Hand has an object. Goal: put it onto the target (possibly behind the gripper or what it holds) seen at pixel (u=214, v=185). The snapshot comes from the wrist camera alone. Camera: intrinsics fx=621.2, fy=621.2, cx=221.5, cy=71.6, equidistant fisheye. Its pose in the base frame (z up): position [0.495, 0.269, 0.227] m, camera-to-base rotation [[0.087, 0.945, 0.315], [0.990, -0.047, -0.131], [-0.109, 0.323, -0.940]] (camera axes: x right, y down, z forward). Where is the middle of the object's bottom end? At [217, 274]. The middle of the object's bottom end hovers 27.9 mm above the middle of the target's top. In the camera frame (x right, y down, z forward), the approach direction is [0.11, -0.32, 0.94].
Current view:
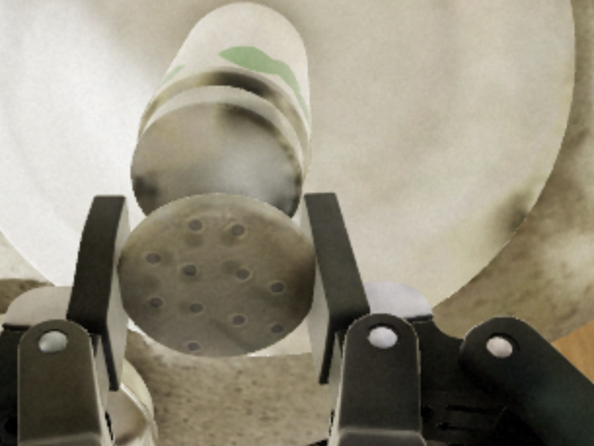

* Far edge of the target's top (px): [200, 254]
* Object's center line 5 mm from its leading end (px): [217, 291]
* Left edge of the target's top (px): [129, 166]
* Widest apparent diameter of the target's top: 174 px
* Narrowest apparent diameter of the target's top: 150 px
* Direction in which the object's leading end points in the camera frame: [-0.01, -0.34, 0.94]
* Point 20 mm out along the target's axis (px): [202, 232]
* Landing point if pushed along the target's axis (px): [231, 203]
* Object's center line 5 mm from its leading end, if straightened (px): [214, 290]
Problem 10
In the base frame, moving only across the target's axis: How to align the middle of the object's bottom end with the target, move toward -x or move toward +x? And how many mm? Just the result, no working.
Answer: -x, 4.9 mm
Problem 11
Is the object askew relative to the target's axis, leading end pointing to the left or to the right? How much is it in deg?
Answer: Left, 7.2°
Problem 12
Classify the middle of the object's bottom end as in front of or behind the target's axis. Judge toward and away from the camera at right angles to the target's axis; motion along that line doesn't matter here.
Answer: Behind
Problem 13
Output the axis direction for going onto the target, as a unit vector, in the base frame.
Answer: [0.00, 0.00, -1.00]
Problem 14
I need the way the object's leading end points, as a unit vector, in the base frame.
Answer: [-0.03, -0.12, -0.99]
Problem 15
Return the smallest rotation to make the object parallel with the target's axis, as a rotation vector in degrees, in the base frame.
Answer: [7, -2, 0]
